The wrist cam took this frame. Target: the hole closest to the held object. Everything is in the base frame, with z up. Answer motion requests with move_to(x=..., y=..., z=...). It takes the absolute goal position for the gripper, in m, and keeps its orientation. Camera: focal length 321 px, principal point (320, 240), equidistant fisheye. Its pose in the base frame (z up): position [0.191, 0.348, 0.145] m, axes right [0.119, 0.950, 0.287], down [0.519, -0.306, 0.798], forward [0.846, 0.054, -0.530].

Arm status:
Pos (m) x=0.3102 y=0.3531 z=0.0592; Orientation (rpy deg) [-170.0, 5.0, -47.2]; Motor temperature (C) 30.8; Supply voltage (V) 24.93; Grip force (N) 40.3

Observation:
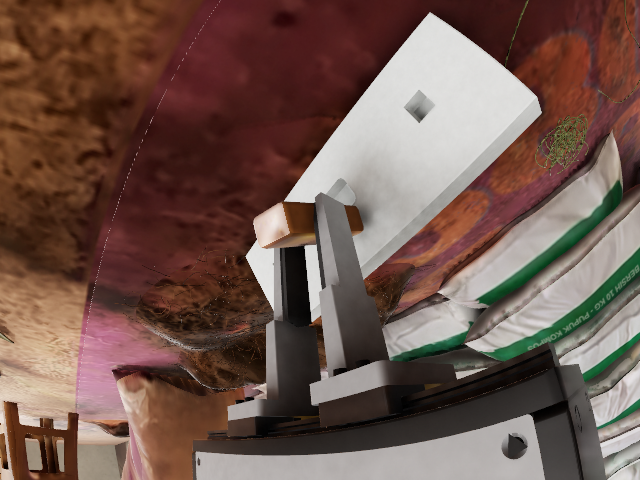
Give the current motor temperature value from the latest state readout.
30.8 C

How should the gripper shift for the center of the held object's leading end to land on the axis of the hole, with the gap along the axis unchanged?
move_to(x=0.3064, y=0.3508, z=0.0448)

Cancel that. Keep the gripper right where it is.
move_to(x=0.3102, y=0.3531, z=0.0592)
